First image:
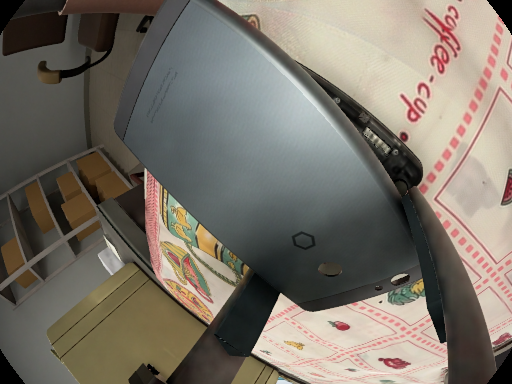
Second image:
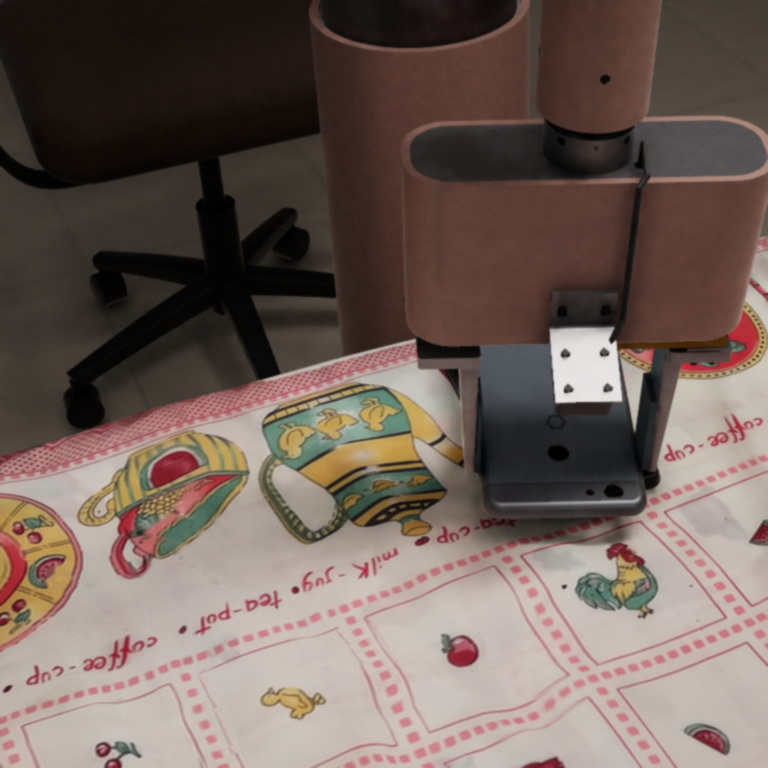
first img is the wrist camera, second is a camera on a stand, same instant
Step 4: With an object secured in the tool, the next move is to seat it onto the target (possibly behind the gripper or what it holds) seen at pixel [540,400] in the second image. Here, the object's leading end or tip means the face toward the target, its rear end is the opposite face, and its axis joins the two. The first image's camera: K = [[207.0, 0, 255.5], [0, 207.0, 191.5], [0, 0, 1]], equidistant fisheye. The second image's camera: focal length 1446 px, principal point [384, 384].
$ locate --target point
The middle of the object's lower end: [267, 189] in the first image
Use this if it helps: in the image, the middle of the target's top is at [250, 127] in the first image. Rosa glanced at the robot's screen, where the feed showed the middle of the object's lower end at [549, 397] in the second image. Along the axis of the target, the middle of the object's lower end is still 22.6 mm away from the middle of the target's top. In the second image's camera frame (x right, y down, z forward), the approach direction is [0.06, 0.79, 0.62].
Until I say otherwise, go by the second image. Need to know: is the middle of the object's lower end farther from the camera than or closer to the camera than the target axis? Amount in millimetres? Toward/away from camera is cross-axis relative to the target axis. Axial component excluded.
Closer, 25.7 mm

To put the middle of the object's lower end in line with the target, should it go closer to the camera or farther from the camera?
Farther

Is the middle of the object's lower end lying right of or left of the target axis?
Right

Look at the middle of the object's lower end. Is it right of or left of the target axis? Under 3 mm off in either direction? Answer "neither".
Right

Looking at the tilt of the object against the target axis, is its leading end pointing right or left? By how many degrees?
Left, 4°

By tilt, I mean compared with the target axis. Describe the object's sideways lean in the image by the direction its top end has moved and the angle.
Right, 4°

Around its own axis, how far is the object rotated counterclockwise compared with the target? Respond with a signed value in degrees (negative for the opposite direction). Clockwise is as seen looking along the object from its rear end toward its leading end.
-14

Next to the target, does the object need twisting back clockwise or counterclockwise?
counterclockwise

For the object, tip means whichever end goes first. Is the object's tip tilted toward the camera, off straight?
No.
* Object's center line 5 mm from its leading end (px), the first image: [263, 196]
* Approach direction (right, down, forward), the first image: [0.48, -0.43, 0.77]
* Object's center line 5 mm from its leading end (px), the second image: [550, 390]
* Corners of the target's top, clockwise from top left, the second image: [431, 335], [555, 308], [664, 474], [521, 508]
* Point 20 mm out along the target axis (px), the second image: [540, 369]
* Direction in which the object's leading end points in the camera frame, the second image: [0.00, 0.69, 0.73]
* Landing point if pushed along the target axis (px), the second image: [548, 432]
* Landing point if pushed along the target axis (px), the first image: [288, 168]

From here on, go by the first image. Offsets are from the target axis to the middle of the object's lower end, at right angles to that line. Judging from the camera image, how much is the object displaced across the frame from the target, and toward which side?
20.0 mm toward the right

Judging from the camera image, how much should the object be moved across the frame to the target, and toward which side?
20.0 mm toward the left
